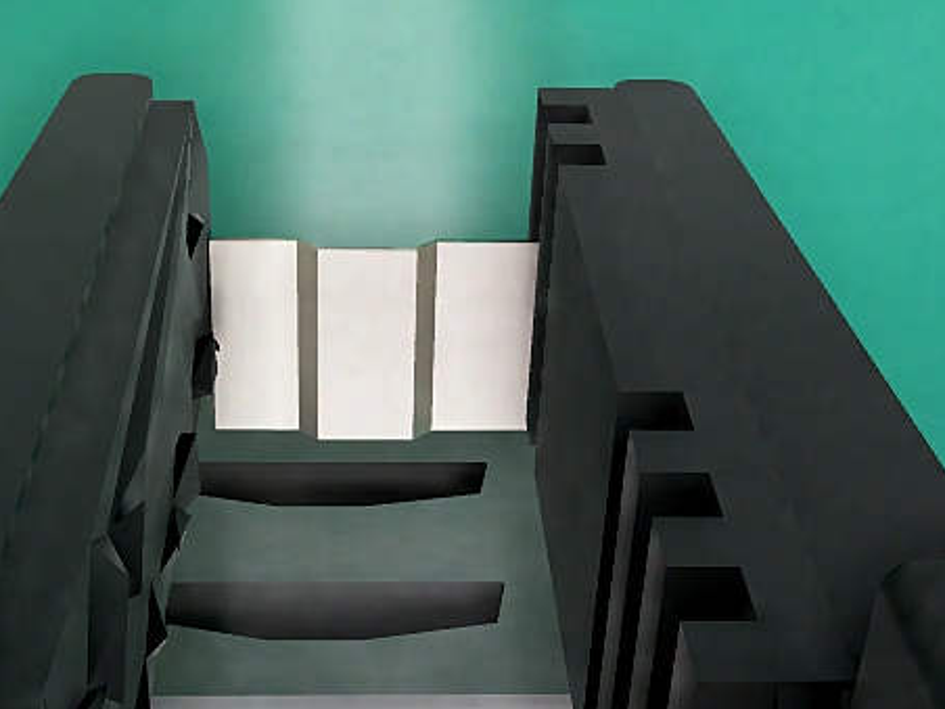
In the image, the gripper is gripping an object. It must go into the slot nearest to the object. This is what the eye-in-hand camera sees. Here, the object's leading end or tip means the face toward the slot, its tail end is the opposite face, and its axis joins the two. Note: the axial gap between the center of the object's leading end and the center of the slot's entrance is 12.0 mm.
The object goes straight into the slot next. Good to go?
Not yet. Shift the object 0.0024 m left and 0.0005 m away from the camera. Then push it straight in.
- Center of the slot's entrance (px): x=332, y=610
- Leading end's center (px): x=380, y=423
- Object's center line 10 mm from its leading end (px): x=383, y=240
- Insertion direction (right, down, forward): [-0.02, 0.92, 0.40]
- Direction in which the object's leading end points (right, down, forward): [-0.02, 0.92, 0.38]
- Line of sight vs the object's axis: 59°
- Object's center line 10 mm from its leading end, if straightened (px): x=382, y=241
